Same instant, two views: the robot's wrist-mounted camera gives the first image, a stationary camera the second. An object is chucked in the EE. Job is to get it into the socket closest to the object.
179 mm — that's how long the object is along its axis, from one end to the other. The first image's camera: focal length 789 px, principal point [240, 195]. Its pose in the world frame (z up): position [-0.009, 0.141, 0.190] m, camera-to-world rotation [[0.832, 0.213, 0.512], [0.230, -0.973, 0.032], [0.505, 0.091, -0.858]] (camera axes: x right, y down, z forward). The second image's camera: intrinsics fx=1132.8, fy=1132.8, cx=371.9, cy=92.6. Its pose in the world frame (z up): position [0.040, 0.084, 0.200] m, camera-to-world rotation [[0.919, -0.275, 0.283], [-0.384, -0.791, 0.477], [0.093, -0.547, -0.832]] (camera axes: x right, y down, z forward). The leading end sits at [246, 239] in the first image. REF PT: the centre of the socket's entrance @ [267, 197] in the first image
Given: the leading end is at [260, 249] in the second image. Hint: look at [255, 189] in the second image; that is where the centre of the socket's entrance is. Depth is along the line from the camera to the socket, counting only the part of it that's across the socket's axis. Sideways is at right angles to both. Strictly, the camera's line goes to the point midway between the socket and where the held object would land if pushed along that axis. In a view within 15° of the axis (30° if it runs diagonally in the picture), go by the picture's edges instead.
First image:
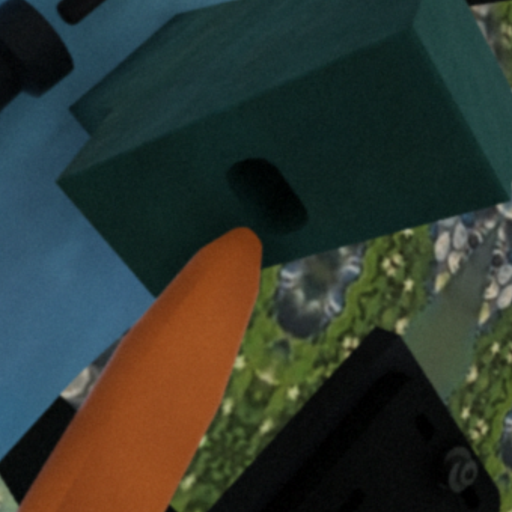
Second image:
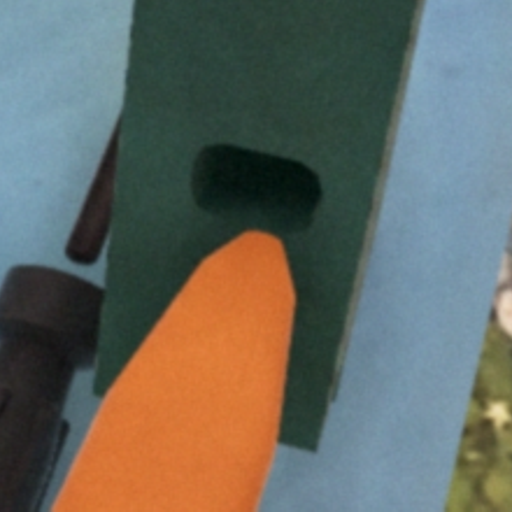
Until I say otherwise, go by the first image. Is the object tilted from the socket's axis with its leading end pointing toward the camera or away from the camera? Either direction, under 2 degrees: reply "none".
Toward

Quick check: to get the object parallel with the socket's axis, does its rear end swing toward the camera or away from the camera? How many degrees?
Toward, 5 degrees

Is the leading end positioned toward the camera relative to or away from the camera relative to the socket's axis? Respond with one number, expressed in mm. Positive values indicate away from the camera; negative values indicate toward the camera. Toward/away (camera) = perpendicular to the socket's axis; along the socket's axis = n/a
+4.9
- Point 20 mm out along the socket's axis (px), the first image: [228, 279]
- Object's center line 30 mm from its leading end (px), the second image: [184, 441]
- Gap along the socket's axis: 6.3 mm
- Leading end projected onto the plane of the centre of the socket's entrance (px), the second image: [272, 222]
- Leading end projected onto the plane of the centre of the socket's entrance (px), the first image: [257, 215]
